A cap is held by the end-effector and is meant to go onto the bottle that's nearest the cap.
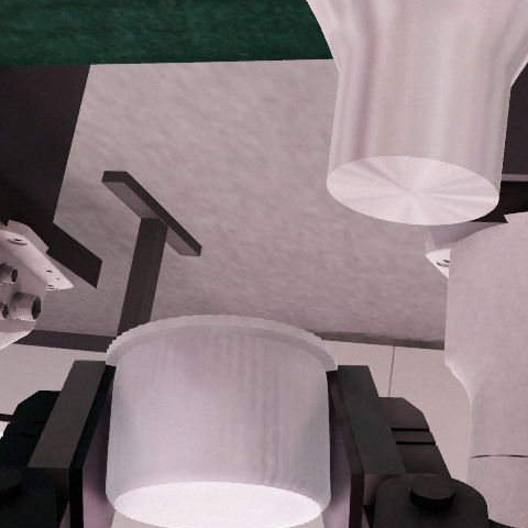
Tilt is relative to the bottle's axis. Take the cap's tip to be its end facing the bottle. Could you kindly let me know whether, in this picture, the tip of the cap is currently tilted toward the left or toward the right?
The tip is tilted toward the left.
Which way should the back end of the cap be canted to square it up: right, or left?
It should be canted left.
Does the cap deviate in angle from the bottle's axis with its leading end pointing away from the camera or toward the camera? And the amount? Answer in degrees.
Away, 10 deg
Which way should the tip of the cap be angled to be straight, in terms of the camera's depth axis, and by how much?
Toward the camera, 10°
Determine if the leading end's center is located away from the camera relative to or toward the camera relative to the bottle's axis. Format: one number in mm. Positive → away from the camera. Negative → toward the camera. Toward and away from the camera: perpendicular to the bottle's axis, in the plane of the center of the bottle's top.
5
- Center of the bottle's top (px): (410, 193)
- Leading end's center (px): (221, 361)
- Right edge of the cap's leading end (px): (336, 363)
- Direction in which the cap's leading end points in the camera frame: [0.03, -0.87, 0.50]
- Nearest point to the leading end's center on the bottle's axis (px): (389, 380)
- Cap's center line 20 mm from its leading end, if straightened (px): (198, 496)
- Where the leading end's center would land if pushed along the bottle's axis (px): (251, 184)
